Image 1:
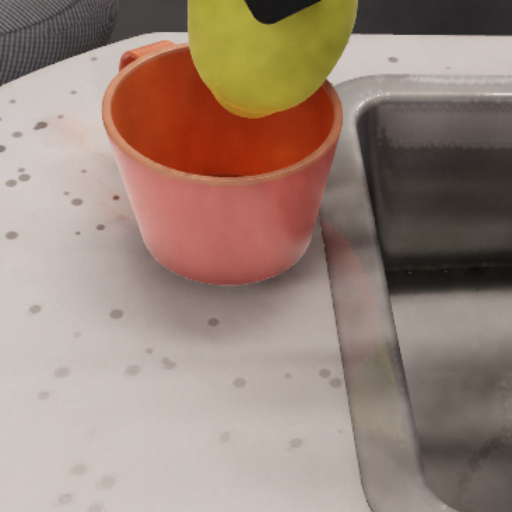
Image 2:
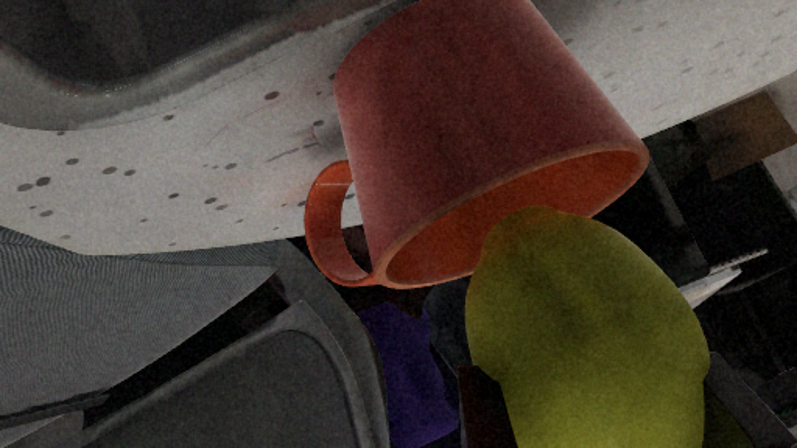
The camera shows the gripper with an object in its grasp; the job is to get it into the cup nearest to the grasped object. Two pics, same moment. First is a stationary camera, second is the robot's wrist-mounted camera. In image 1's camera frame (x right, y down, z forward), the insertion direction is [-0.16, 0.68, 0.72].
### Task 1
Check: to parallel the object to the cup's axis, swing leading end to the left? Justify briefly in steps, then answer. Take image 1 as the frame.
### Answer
Leading end at [243, 105]
20 mm back along its center line: [260, 40]
If it were straight, that would be at [242, 36]
The difference has a component of 18.1 px to the right
At about 4.34 px/mm, that's 18.1 / 4.34 = 4.2 mm
Its rear end leans asin(4.2 / 20) = 12° that way, so its leading end points to the left
So: no
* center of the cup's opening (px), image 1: [224, 106]
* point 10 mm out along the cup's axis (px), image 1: [223, 72]
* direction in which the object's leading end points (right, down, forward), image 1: [-0.36, 0.65, 0.67]
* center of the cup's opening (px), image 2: [513, 223]
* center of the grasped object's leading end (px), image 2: [515, 220]
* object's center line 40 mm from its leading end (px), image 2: [614, 406]
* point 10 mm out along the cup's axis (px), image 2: [535, 269]
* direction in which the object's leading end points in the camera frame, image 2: [-0.36, -0.79, 0.49]
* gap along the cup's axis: 0.6 mm
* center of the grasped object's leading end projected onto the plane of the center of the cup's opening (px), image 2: [513, 217]
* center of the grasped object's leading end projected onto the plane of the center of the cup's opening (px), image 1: [243, 107]

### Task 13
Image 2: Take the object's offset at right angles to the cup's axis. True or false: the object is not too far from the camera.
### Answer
True
